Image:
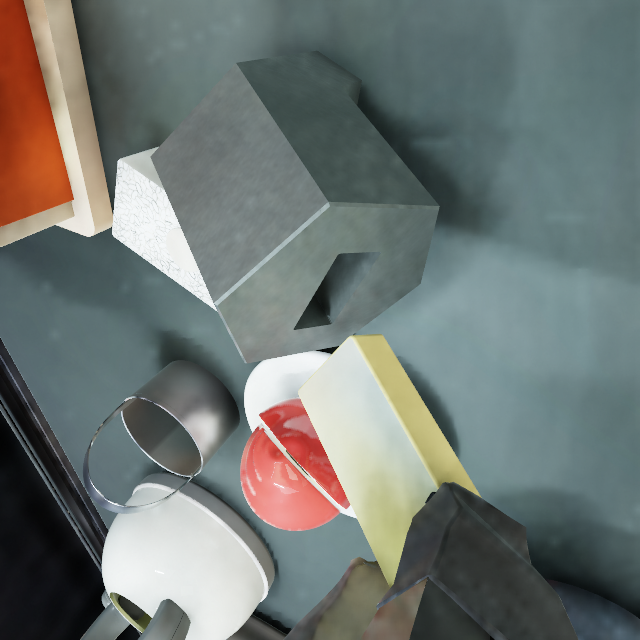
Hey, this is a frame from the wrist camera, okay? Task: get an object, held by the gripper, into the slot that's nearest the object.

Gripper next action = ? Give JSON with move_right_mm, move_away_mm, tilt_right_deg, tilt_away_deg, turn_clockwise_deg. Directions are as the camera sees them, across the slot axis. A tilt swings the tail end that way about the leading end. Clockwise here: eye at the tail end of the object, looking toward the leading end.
{"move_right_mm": 8.0, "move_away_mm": -11.3, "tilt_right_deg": 1, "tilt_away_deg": -1, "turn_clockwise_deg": -9}
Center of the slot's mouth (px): [335, 293]
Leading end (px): [337, 362]
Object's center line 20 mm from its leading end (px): [375, 433]
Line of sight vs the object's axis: 70 deg
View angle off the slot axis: 61 deg
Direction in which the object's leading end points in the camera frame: [-0.43, -0.79, 0.44]
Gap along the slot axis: 11.4 mm
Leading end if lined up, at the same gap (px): [357, 330]
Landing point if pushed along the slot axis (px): [317, 326]
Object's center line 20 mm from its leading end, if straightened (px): [376, 432]
